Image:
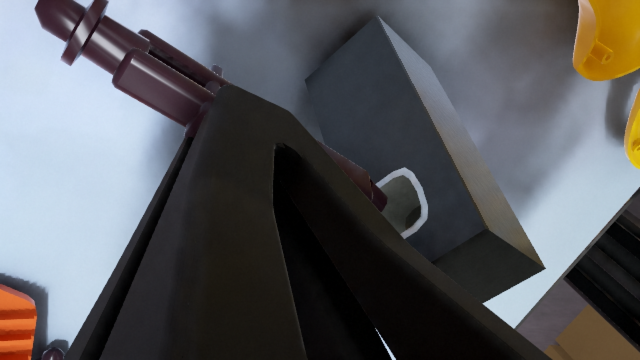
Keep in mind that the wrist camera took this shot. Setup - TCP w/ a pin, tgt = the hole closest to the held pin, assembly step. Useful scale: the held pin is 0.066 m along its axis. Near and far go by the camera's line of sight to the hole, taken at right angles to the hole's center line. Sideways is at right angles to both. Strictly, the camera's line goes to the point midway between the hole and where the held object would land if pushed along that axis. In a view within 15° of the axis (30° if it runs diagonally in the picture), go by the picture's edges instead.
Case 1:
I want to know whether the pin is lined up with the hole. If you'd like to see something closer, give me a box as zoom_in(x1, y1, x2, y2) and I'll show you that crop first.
zoom_in(310, 140, 450, 280)
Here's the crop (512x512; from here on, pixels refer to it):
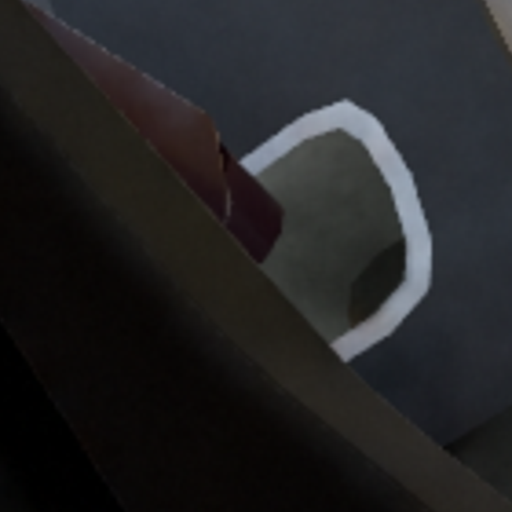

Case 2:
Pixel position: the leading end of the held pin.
(247, 240)

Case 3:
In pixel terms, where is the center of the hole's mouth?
(309, 243)

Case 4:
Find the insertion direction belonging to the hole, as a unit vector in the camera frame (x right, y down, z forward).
[0.66, 0.37, 0.66]

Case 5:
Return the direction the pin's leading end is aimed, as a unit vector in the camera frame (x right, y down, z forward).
[0.77, 0.46, 0.44]

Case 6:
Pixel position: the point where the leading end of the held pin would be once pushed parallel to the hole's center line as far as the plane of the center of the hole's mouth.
(324, 284)

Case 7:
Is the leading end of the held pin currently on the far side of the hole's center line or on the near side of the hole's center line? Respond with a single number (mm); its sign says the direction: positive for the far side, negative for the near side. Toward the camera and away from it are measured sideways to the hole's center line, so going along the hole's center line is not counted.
-2.4

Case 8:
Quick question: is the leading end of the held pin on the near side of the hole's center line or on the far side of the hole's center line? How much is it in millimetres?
2.4 mm to the near side

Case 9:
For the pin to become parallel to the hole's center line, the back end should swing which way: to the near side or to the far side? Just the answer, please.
Near side

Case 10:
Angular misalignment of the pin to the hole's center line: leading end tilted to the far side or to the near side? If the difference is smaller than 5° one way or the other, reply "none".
Near side
